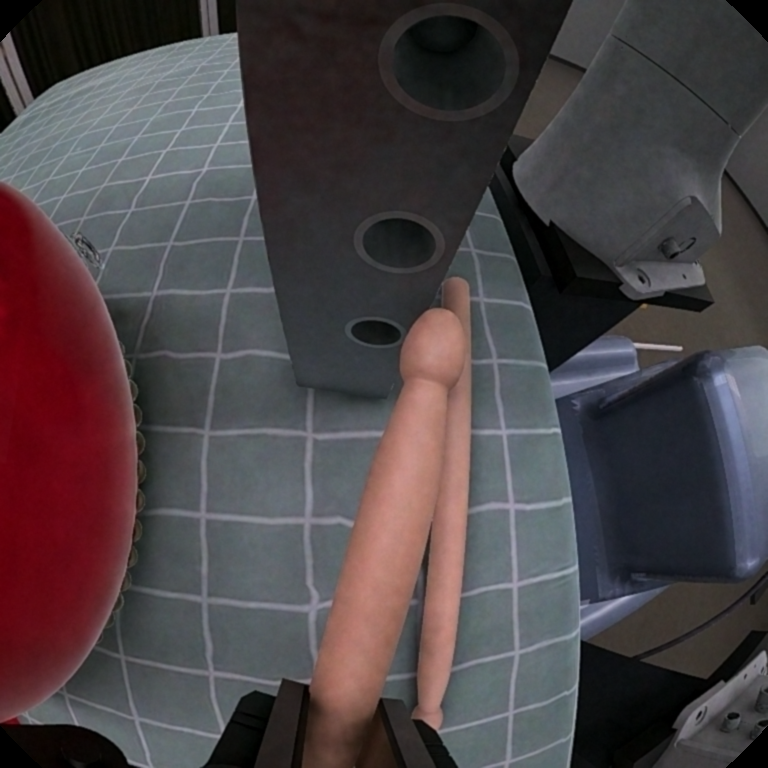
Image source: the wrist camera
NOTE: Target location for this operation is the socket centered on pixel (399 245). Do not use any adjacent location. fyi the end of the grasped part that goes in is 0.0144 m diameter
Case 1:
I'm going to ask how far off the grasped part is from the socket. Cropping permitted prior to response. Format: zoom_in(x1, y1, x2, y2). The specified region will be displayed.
zoom_in(130, 120, 580, 570)
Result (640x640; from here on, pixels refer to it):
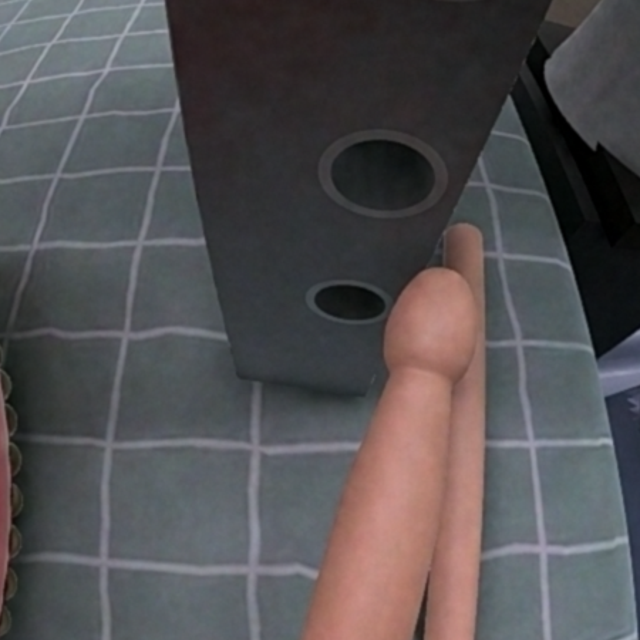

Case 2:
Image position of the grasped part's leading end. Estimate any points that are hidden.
(444, 273)

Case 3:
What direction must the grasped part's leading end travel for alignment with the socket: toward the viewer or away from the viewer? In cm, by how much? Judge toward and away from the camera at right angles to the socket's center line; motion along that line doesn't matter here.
Toward, 1.4 cm

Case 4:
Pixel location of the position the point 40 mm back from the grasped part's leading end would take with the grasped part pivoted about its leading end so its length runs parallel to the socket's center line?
(432, 526)

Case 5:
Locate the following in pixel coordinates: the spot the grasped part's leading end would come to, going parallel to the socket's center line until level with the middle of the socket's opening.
(445, 235)

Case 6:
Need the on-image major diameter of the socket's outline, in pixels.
105 px

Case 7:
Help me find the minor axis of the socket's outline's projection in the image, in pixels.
71 px

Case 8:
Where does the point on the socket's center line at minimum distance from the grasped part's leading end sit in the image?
(378, 217)

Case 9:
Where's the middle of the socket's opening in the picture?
(382, 177)

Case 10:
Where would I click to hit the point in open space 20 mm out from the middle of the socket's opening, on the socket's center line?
(370, 289)

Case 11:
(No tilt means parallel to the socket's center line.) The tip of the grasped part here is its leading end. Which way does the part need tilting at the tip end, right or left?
Left

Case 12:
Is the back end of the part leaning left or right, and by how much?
Left, 9°

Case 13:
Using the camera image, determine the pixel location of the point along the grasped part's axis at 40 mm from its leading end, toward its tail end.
(387, 520)

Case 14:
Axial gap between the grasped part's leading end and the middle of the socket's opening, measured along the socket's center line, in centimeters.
0.8 cm

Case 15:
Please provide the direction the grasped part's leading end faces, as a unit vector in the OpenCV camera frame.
[0.25, -0.93, 0.28]

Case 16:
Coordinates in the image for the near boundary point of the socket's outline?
(381, 139)

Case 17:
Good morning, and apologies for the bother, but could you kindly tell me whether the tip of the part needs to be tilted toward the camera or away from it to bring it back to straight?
Away

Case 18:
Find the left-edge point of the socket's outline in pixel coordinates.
(330, 176)
